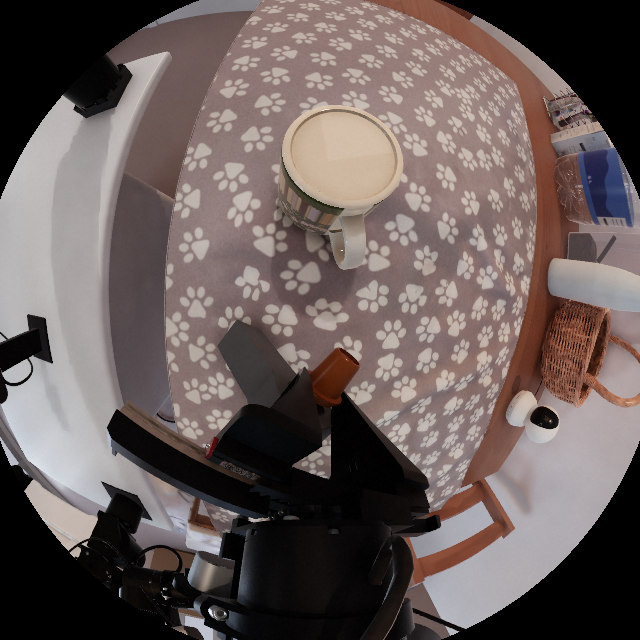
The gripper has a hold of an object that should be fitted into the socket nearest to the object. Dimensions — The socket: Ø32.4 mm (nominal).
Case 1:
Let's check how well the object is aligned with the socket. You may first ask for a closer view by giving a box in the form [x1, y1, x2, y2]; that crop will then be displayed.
[290, 340, 400, 450]
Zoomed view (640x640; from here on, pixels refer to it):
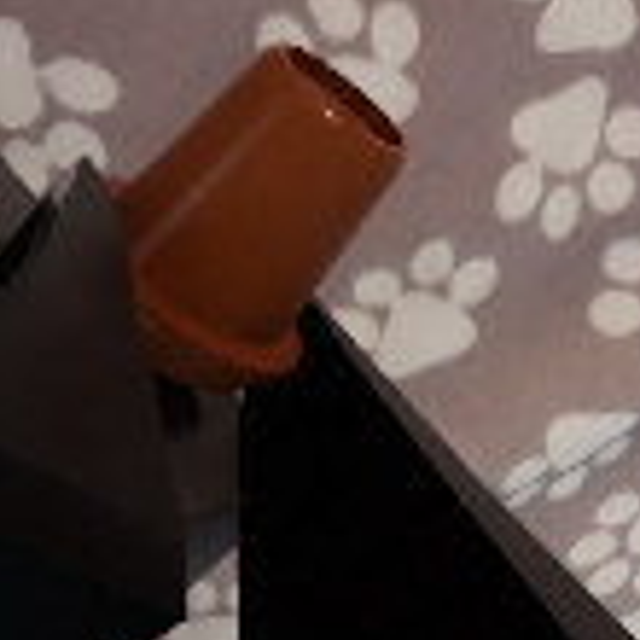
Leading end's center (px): (157, 311)
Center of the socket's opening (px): (96, 336)
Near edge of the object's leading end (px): (124, 349)
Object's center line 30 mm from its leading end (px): (330, 113)
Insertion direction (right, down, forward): [-0.65, 0.76, 0.07]
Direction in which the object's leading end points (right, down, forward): [-0.61, 0.78, 0.16]
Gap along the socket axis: 8.5 mm
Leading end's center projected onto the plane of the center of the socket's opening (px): (108, 362)

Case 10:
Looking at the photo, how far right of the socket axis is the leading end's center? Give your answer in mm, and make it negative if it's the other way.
3.1

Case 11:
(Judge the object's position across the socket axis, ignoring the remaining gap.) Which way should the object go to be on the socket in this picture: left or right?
left

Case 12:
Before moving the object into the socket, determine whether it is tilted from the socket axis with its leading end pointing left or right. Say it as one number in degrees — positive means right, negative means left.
1

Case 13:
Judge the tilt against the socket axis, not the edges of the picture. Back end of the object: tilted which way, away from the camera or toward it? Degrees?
Toward the camera, 6°

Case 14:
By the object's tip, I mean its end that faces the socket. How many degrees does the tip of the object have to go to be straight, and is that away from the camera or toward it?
6°, toward the camera
